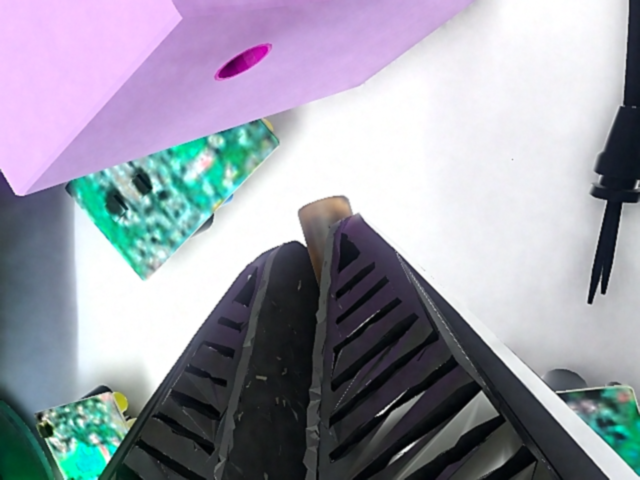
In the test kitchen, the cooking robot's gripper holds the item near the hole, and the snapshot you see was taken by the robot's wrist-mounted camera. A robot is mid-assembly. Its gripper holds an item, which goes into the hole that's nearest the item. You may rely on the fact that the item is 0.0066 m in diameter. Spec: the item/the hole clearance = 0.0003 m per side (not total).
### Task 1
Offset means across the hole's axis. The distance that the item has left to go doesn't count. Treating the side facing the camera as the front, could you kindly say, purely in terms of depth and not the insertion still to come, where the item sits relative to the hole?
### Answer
In front of it
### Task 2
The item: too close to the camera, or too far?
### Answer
Too close
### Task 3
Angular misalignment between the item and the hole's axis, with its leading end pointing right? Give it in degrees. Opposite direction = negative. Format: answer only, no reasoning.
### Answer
13
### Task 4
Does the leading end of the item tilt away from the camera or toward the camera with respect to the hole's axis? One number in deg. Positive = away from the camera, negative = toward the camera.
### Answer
12
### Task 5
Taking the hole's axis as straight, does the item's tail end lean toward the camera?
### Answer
Yes
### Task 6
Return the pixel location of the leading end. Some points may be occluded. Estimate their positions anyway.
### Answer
(322, 204)
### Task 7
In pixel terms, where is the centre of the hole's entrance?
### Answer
(243, 62)
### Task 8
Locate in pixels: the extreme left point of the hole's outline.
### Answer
(218, 77)
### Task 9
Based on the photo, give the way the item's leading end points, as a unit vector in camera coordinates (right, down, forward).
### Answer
[-0.28, -0.95, 0.16]
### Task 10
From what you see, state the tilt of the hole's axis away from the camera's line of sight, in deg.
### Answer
75 degrees
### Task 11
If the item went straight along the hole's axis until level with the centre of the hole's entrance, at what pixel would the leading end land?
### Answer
(238, 59)
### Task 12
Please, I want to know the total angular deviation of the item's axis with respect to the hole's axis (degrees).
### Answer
17 degrees
